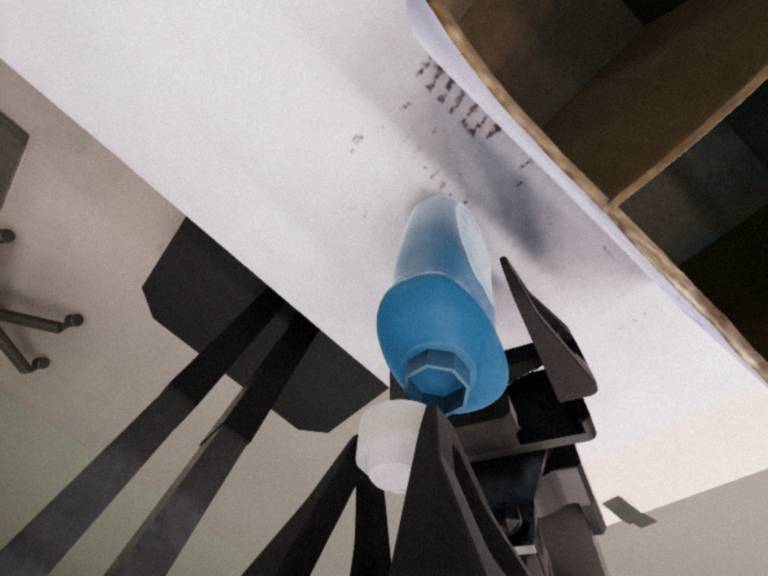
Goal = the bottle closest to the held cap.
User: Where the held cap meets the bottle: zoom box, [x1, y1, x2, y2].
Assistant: [280, 320, 500, 540]
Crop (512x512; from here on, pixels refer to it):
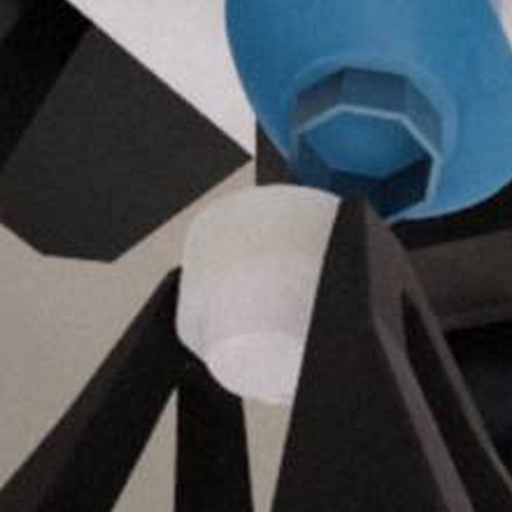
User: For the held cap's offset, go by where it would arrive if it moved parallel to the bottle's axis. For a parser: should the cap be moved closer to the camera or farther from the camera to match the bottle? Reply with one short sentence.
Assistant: It should be moved closer to the camera.
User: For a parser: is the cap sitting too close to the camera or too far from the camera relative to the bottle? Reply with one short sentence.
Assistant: It is too far from the camera.
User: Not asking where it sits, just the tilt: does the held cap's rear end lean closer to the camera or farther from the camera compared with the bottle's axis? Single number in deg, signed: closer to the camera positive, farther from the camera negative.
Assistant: -7
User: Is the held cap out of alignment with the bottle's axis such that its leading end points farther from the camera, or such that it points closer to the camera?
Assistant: closer
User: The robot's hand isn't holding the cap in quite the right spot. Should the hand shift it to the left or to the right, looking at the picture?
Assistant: It should shift it to the right.
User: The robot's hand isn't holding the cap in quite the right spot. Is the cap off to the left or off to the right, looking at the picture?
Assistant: It's off to the left.
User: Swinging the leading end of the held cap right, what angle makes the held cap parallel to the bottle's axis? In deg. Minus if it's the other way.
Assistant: +10
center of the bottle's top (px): [361, 168]
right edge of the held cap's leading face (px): [376, 251]
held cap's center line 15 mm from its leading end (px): [283, 334]
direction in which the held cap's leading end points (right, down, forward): [0.01, -0.56, 0.83]
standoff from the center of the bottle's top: 8.6 mm
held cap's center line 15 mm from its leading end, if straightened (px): [266, 324]
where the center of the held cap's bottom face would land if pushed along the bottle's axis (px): [287, 210]
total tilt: 12°
